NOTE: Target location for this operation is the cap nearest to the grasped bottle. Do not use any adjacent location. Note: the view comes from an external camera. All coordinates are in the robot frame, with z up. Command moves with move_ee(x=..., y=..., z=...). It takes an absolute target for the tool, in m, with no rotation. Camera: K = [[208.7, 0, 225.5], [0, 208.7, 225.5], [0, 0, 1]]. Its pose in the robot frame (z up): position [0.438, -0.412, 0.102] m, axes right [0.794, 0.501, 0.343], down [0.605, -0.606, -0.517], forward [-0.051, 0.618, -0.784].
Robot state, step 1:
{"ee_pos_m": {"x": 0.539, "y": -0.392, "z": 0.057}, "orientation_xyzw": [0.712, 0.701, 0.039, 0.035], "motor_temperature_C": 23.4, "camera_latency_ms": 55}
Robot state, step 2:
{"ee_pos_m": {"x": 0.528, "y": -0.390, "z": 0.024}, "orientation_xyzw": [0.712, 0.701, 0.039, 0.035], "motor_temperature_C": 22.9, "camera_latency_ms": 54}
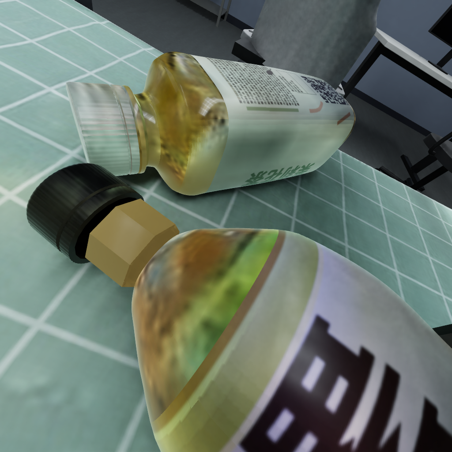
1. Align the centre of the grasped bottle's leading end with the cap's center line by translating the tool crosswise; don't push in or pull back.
move_ee(x=0.528, y=-0.390, z=0.019)
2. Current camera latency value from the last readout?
54 ms
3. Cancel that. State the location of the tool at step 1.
{"x": 0.539, "y": -0.392, "z": 0.057}
